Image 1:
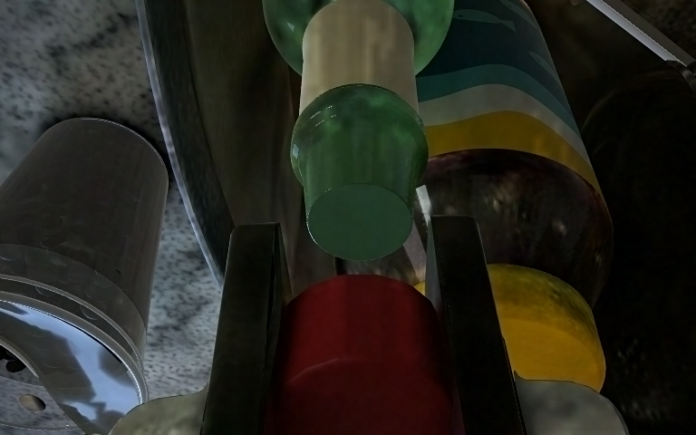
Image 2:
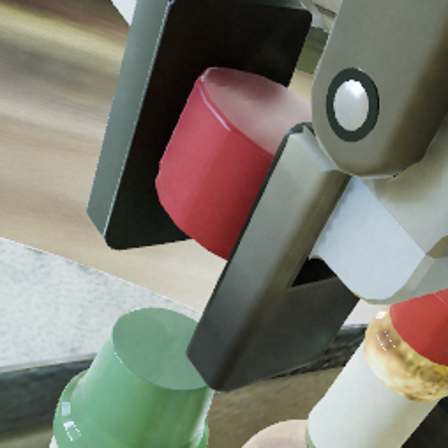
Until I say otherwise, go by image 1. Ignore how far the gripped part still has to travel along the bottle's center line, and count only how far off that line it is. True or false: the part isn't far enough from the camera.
True
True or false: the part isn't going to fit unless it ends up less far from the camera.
False
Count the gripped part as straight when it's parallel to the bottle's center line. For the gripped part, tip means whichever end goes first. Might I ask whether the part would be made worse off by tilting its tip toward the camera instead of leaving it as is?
No
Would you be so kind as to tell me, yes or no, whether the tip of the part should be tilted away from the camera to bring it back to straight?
No
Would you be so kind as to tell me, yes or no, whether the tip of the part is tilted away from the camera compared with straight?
Yes
